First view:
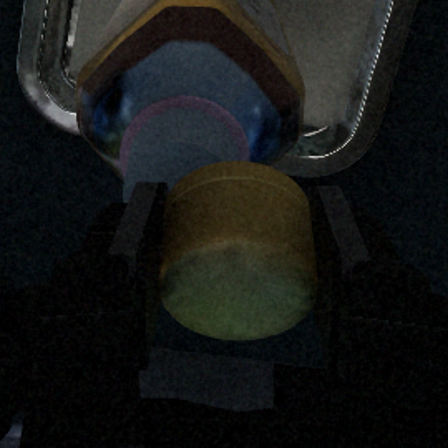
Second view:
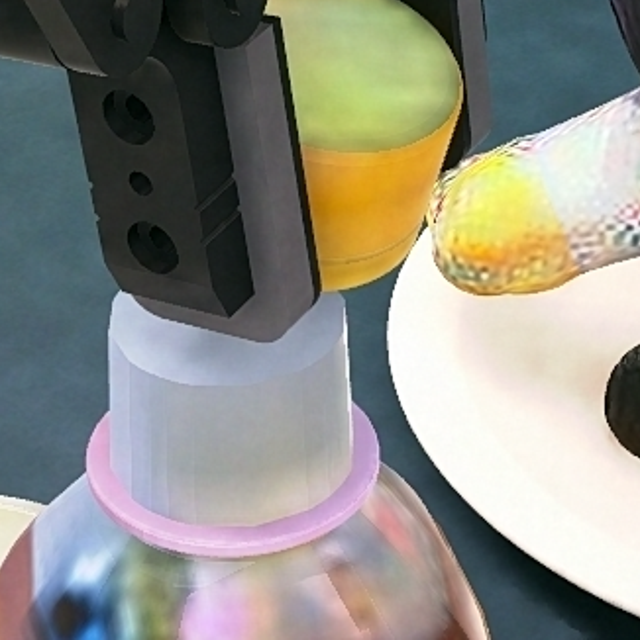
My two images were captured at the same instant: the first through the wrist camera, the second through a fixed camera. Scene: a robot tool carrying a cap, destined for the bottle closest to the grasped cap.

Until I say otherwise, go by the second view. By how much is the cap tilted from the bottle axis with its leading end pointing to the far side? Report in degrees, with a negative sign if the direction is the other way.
10

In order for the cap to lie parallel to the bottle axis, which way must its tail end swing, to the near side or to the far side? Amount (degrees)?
Far side, 10°

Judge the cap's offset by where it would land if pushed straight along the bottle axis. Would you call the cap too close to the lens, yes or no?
No

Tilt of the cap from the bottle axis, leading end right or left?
Left

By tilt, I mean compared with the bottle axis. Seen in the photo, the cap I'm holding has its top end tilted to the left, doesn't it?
No
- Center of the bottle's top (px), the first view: (180, 195)
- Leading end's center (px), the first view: (236, 214)
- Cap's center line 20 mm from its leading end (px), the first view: (237, 290)
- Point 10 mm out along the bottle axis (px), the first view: (177, 217)
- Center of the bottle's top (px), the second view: (227, 315)
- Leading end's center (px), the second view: (282, 193)
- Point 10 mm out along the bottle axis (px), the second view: (222, 242)
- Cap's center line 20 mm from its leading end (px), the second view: (320, 62)
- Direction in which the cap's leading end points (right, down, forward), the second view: [-0.14, 0.73, 0.67]
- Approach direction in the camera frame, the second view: [0.09, 0.84, 0.53]
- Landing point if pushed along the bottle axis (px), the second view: (284, 258)
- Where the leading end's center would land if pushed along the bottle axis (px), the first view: (236, 194)
